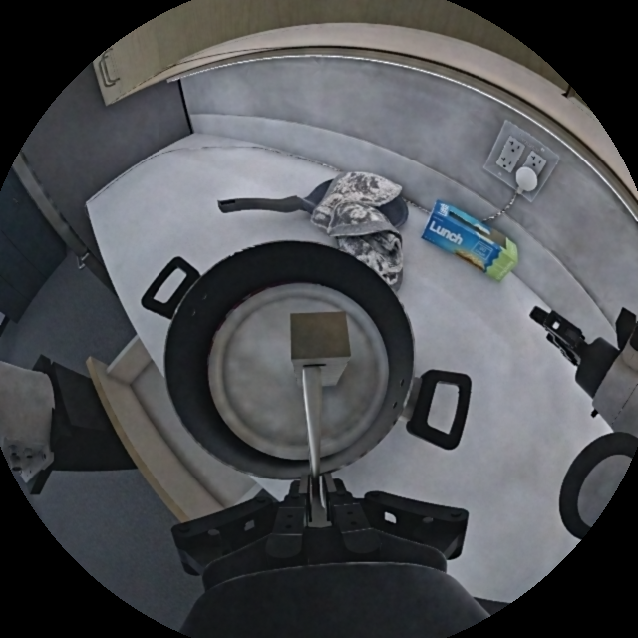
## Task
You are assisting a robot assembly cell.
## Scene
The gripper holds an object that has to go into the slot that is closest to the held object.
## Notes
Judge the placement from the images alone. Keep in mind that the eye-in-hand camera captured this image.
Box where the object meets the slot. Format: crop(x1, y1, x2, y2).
crop(240, 330, 350, 440)
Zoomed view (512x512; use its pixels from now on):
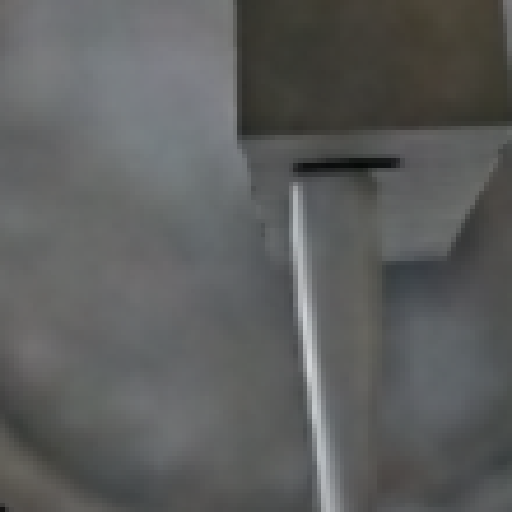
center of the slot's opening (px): [346, 164]
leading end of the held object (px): [332, 169]
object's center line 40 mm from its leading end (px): [342, 421]
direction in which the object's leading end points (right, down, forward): [-0.04, -0.94, 0.33]
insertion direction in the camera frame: [-0.06, -0.89, 0.45]
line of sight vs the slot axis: 74°
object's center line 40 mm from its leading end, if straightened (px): [347, 422]
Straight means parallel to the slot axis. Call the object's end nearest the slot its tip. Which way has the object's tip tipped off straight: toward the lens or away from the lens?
Toward the lens, by 8°.
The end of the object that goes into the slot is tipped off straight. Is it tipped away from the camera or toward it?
toward
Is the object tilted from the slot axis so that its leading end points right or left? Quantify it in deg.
right, 1°
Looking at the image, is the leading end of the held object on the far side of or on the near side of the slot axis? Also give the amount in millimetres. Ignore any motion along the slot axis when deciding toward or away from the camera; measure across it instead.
Can't tell exactly from this view: probably between 15.0 mm to the near side and 2.0 mm to the near side. A closer look or another angle would help.
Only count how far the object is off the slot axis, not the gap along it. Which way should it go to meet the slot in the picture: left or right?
Right
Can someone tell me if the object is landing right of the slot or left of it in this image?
It's landing left of it.
